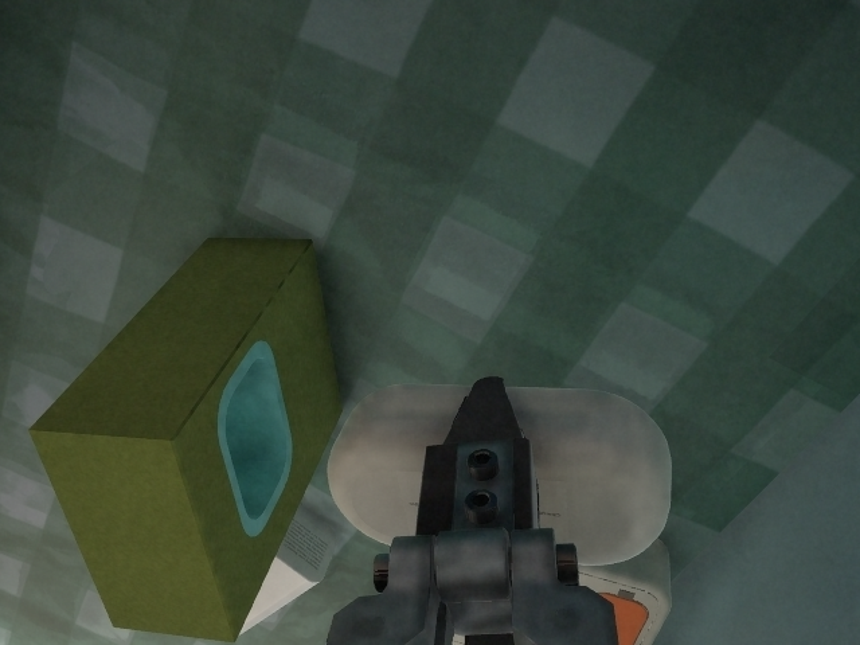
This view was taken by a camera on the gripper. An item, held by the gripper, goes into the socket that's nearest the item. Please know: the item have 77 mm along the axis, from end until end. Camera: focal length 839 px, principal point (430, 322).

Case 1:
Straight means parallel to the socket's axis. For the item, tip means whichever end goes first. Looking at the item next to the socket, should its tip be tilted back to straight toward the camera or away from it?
Its tip should be tilted back toward the camera.

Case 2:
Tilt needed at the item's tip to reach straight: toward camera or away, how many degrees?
Toward, 5°

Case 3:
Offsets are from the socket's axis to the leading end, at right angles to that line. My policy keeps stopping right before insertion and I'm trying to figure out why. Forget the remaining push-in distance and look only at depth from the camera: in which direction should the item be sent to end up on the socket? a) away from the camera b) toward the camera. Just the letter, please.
a

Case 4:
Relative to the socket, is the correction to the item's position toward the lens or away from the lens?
Away from the lens

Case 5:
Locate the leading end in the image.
(338, 461)

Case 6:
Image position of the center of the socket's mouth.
(258, 438)

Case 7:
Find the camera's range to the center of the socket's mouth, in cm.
24.4 cm

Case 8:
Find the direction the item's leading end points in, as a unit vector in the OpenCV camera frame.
[-0.96, -0.01, 0.29]

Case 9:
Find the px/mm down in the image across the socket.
3.6

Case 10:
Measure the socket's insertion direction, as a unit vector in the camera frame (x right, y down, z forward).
[-0.98, -0.04, 0.22]

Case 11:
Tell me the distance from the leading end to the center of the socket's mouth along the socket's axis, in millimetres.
33.3 mm
